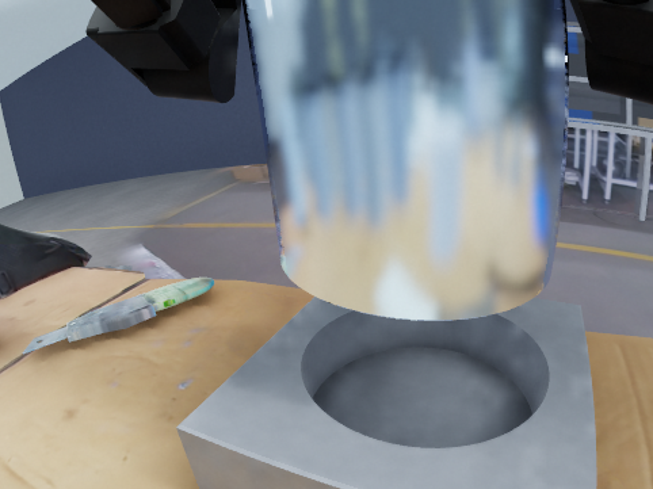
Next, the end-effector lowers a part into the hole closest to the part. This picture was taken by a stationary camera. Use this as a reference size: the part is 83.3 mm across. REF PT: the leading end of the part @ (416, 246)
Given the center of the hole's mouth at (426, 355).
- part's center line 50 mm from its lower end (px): (411, 78)
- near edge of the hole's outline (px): (420, 447)
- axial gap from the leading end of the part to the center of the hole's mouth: 36 mm
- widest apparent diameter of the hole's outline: 248 px
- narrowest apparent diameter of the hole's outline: 148 px
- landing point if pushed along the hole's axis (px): (414, 346)
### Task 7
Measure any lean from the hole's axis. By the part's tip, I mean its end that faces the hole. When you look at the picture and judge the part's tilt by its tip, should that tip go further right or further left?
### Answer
The tip should go further right.
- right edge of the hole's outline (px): (546, 360)
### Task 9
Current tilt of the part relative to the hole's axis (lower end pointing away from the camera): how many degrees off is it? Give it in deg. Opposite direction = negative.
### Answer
3
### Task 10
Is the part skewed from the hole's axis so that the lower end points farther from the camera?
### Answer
yes
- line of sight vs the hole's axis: 56°
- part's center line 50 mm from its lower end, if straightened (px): (405, 78)
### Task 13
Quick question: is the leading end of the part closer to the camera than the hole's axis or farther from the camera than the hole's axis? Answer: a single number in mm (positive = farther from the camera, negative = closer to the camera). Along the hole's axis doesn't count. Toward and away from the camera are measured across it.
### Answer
5
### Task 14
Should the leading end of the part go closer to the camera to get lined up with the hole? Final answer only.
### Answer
yes
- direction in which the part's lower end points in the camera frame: [0.14, 0.83, 0.53]
